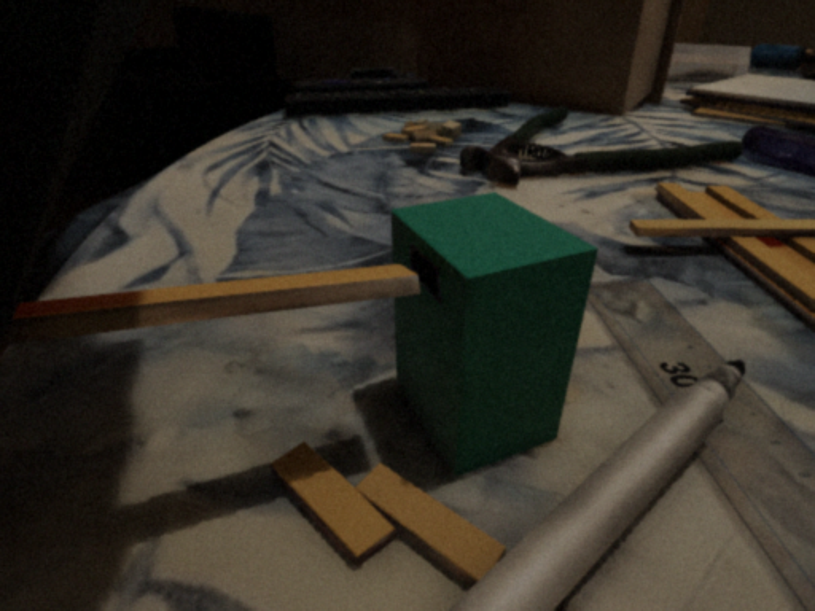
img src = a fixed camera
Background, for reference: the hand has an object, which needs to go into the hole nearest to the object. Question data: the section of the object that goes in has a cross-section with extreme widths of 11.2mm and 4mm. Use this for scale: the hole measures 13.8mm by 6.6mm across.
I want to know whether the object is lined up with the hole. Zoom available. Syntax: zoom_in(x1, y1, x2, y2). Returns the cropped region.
zoom_in(200, 170, 480, 450)
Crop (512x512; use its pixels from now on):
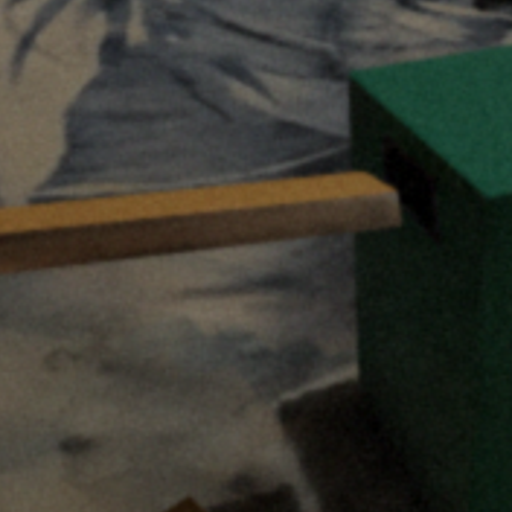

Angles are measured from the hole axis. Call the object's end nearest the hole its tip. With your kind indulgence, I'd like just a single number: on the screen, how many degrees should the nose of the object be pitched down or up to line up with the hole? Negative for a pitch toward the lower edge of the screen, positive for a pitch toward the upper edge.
+5°

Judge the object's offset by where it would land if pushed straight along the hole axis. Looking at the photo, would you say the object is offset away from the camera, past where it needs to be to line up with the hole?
No

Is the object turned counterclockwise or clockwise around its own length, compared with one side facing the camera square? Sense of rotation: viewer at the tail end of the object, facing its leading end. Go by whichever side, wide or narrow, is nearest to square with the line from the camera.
clockwise

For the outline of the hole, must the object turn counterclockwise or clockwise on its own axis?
clockwise

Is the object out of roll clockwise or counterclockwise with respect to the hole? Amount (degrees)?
counterclockwise, 12 degrees

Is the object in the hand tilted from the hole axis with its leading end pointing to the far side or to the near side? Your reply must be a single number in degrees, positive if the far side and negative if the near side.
2

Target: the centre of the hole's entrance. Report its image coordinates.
(410, 186)

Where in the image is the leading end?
(382, 197)

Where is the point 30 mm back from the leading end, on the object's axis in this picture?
(122, 226)

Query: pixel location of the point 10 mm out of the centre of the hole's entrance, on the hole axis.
(334, 203)

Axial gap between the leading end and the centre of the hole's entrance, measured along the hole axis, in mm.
4 mm

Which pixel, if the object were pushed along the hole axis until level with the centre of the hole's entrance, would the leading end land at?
(416, 189)

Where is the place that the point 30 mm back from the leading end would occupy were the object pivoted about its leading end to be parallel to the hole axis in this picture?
(126, 253)
